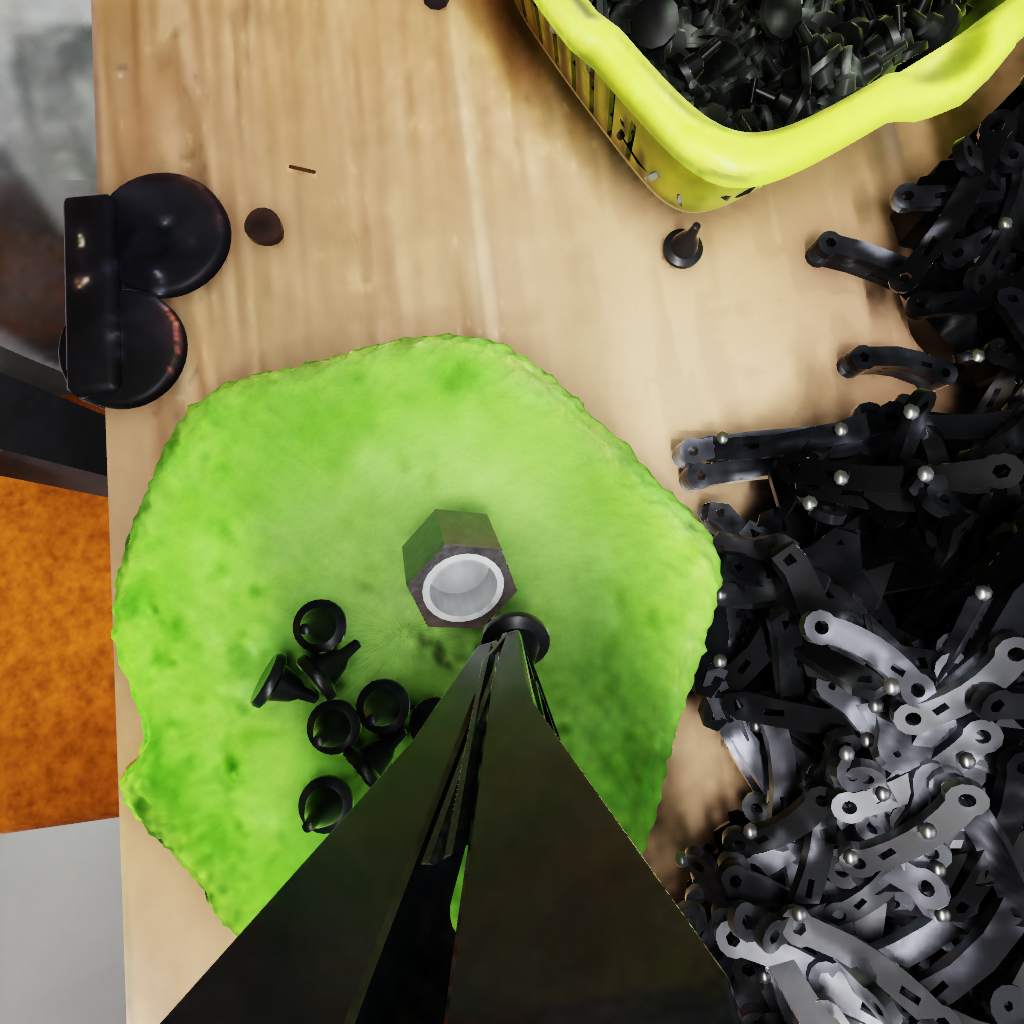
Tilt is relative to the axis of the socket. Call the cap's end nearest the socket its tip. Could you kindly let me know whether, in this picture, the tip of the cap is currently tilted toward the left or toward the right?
The tip is tilted toward the right.
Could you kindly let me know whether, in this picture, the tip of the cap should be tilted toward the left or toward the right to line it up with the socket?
The tip should be tilted toward the left.
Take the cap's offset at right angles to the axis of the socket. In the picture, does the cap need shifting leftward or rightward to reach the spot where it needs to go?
It needs shifting leftward.
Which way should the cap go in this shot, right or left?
It should go left.
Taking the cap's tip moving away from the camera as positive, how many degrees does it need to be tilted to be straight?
-3°
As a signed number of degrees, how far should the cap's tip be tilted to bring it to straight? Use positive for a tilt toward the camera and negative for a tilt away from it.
+3°
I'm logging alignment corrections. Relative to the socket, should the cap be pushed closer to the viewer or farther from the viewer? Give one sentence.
It should be pushed closer to the viewer.
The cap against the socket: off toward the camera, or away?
away
